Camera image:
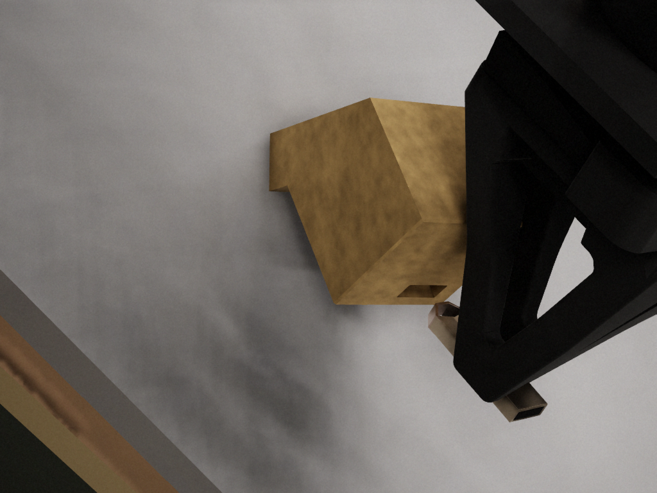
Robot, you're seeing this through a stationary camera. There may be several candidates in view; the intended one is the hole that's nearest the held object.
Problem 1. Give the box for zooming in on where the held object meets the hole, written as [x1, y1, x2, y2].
[360, 270, 580, 490]
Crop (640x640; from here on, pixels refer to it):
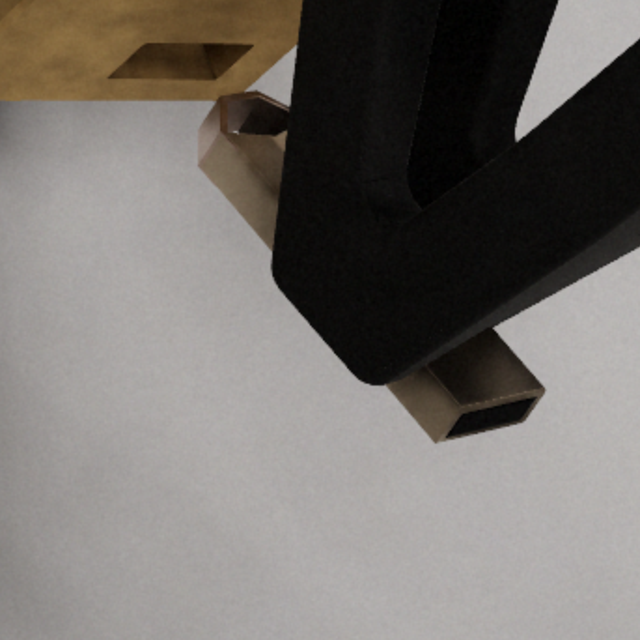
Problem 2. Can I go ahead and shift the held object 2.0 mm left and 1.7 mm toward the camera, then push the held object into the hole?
No. Swing the held object's rear end 16° left and 4° away from the camera, pivoting on its leading end. Then make that move, and guide it straight in.
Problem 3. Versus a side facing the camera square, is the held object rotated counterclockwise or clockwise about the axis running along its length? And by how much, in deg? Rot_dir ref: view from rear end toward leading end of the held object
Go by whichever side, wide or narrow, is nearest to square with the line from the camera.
35° counterclockwise
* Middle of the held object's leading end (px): (226, 110)
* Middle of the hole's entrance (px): (181, 61)
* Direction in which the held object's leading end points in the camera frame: [-0.56, -0.67, 0.48]
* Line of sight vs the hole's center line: 67°
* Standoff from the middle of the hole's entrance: 5.2 mm
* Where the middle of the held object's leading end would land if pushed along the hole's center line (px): (205, 59)
